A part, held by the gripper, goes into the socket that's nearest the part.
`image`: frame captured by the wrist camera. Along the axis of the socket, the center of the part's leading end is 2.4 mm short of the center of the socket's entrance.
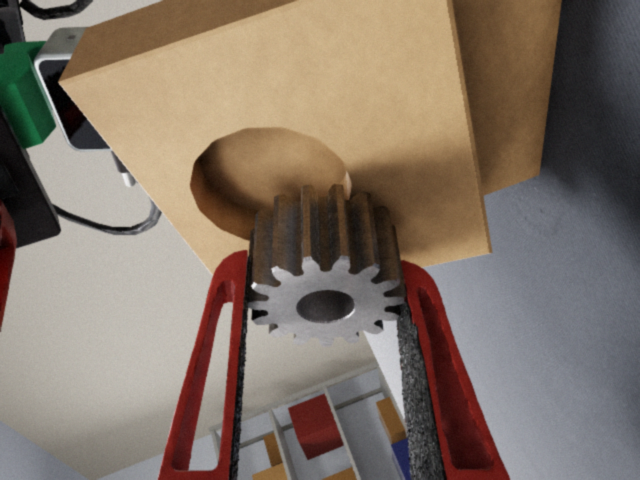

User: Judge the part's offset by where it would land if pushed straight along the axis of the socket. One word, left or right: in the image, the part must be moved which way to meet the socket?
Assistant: left
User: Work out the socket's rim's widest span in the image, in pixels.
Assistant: 162
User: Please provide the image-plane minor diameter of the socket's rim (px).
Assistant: 116
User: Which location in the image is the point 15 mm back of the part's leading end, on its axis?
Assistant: x=324, y=275
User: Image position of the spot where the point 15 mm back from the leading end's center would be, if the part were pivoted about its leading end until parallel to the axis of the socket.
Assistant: x=323, y=275
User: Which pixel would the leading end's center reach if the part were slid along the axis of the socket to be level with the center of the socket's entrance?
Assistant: x=322, y=228
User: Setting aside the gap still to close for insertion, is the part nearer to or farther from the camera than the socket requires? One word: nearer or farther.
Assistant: farther
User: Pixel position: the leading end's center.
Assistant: x=322, y=234
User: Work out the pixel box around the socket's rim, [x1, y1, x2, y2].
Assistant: [189, 127, 351, 242]
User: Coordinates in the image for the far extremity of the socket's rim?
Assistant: x=273, y=243
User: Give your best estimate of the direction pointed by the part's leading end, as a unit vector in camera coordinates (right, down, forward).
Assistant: [-0.03, -0.76, 0.65]
